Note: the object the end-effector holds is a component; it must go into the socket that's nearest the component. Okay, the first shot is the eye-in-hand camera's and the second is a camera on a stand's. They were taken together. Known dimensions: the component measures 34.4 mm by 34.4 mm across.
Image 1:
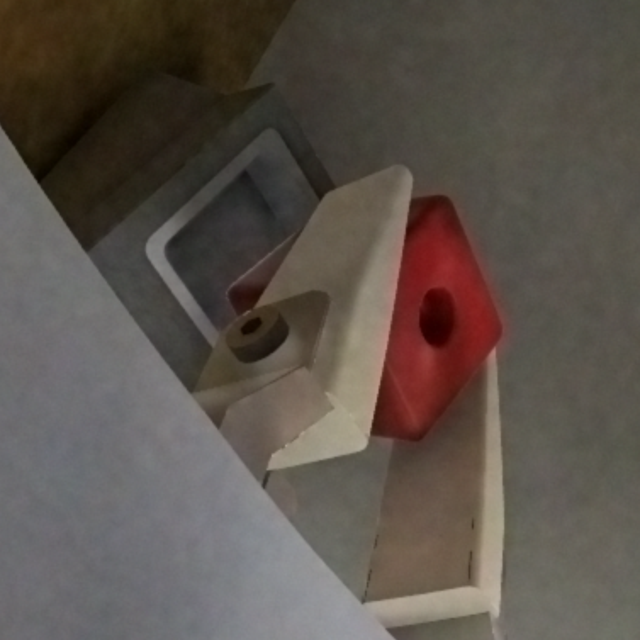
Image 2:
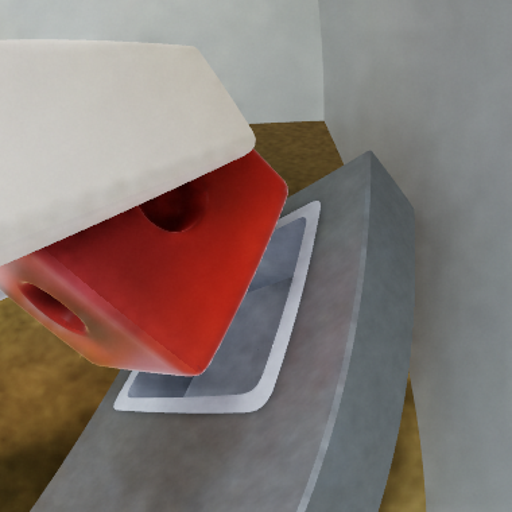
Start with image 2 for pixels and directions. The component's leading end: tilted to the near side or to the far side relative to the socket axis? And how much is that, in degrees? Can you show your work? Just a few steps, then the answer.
Leading end at (192, 289)
10 mm back along its center line: (149, 252)
If it were straight, that would be at (149, 252)
The difference has a component of 0.0 px to the near side
At about 1.64 px/mm, that's 0.0 / 1.64 = 0.0 mm
Its tail end leans asin(0.0 / 10) = 0° that way
=> 0 deg
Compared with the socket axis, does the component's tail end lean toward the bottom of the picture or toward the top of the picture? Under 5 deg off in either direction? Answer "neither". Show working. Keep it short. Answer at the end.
Leading end at (192, 289)
10 mm back along its center line: (149, 252)
If it were straight, that would be at (149, 252)
The difference has a component of 0.5 px toward the top of the picture
At about 6.19 px/mm, that's 0.5 / 6.19 = 0.1 mm
Its tail end leans asin(0.1 / 10) = 1° that way, so its leading end points toward the bottom of the picture
=> neither
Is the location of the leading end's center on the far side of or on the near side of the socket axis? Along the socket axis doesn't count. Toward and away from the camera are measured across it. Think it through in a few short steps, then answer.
Image 2: leading end at (192, 289), socket at (215, 314)
Image 1: leading end at (308, 313), socket at (264, 262)
Let g be the gap along the axis, d the offset away from image 2's camera, and s the offset downward in image 2
s ≈ -0.6 mm
In image 2 it looks 5.8 mm out along the axis: 0.88 g + 0.47 d = 5.8
In image 1 it looks 11.1 mm across the axis (down is positive): -1.0 d + 0.07 s = 11.1
Solving: g = 12.5 mm, d = -11.1 mm
=> Near side
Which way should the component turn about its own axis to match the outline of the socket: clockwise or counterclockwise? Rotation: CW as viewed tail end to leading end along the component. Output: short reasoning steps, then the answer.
Across its leading end, its midline runs from (140, 375) to (231, 217)
Matched to the socket, that would run from (147, 375) to (223, 220)
So it's rolled about 8° clockwise
=> Counterclockwise
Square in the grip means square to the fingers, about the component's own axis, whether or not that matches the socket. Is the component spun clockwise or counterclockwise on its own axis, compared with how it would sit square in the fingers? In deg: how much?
Clockwise, 8 deg
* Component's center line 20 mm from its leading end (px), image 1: (380, 315)
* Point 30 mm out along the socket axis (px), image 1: (363, 259)
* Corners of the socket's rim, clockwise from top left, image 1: (159, 249), (271, 142), (350, 271), (257, 385)
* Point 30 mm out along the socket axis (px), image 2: (104, 219)
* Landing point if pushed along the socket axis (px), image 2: (239, 330)
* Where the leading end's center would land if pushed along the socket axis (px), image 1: (270, 311)
